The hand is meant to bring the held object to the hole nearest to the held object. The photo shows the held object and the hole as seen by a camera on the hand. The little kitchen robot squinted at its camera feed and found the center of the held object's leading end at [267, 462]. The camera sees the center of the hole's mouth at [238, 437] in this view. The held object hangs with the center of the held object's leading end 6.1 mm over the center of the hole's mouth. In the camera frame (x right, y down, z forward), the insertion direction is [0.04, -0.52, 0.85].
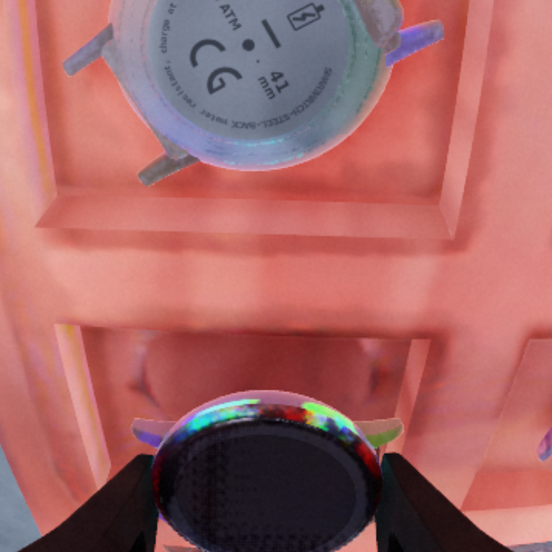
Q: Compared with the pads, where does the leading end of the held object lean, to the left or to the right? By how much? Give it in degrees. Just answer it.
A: 1° right
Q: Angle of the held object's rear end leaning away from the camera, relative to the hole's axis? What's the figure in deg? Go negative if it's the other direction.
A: -10
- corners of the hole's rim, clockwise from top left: [50, 320], [431, 337], [385, 515], [100, 499]
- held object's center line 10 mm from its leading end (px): [265, 498]
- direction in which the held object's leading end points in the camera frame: [0.03, -0.37, 0.93]
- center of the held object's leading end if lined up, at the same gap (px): [236, 460]
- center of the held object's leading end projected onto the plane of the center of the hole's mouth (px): [269, 438]
